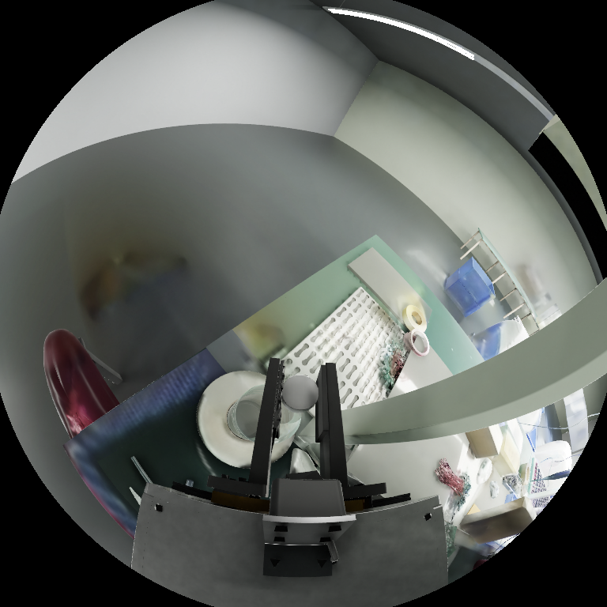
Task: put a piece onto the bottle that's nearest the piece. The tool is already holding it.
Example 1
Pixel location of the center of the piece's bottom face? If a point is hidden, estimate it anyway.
(298, 396)
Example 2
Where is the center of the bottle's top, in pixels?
(289, 408)
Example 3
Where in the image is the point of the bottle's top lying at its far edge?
(302, 403)
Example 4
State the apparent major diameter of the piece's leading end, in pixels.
35
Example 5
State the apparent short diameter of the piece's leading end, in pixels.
33
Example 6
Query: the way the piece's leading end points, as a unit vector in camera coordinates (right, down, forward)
[-0.11, 0.60, 0.79]
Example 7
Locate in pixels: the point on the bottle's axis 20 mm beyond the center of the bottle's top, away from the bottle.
(300, 405)
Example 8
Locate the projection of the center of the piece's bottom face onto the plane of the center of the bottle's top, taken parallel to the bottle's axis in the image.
(294, 397)
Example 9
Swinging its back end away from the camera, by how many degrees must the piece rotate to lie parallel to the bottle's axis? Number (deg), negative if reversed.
13.9
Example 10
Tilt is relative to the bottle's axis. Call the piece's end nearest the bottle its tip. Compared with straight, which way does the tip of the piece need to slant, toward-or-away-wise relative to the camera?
Toward the camera
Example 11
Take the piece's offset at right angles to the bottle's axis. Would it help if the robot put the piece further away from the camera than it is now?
No
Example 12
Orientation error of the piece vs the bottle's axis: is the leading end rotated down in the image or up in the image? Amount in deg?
8.9° down
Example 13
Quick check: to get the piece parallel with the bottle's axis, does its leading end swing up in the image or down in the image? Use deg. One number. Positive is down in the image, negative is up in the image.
-8.9
